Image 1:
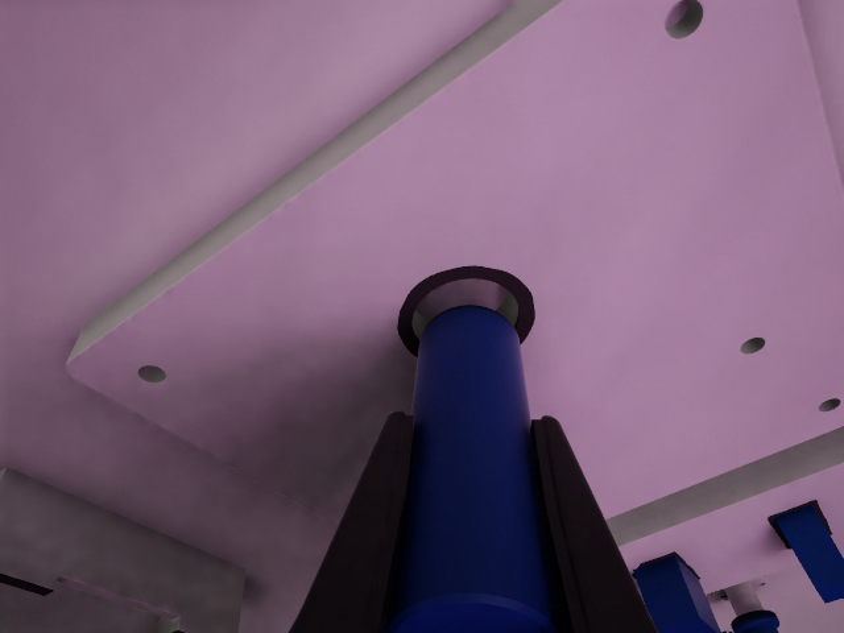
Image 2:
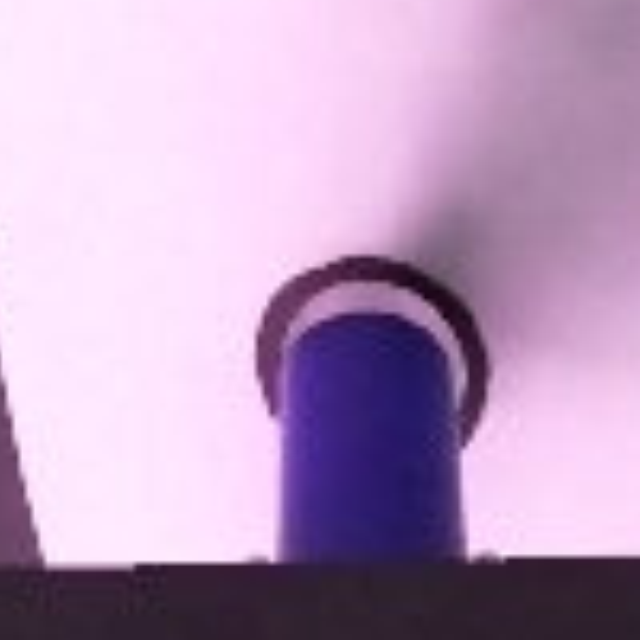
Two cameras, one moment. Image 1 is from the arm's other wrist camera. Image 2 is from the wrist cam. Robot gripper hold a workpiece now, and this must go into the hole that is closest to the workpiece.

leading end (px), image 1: (469, 347)
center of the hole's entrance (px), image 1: (465, 320)
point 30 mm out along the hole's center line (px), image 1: (500, 487)
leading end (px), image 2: (366, 375)
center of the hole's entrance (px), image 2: (372, 369)
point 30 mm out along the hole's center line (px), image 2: (324, 597)
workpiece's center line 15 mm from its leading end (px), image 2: (370, 517)
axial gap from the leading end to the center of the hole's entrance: 4 mm
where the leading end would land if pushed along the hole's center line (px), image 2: (371, 349)
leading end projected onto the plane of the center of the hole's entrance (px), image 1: (465, 329)

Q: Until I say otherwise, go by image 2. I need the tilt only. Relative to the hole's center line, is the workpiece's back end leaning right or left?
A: right

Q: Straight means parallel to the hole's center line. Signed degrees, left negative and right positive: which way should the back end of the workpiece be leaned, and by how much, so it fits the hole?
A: -11°

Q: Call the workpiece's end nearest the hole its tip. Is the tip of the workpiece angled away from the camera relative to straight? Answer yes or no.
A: no

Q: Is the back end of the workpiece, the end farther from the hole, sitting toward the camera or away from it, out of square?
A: Away from it

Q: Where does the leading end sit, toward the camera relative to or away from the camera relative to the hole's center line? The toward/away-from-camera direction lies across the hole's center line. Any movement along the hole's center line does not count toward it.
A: toward

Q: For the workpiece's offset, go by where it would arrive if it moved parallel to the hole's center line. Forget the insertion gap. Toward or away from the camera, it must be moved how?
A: Away from the camera
